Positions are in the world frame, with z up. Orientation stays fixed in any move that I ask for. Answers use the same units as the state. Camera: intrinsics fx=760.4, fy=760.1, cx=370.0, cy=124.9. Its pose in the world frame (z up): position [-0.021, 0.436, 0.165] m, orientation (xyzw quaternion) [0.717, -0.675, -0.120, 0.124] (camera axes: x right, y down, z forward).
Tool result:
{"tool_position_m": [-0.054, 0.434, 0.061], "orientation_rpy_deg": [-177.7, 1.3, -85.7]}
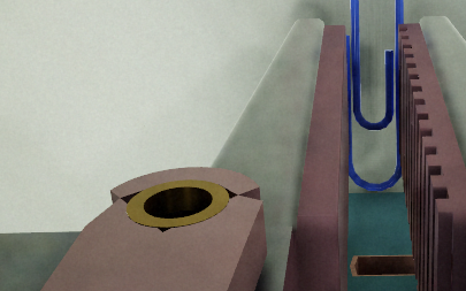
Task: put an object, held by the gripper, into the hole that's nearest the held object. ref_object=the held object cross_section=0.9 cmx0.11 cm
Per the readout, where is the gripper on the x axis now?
-0.054 m
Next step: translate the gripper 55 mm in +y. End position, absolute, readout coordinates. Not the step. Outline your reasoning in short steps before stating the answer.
Now at [-0.054, 0.434, 0.061]
Move by [0.000, 0.055, 0.000]
x: -0.054 + 0.000 = -0.054
y: 0.434 + 0.055 = 0.489
z: 0.061 + 0.000 = 0.061
Final answer: [-0.054, 0.489, 0.061]
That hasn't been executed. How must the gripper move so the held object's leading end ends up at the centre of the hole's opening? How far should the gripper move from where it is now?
[-0.011, -0.004, 0.003]
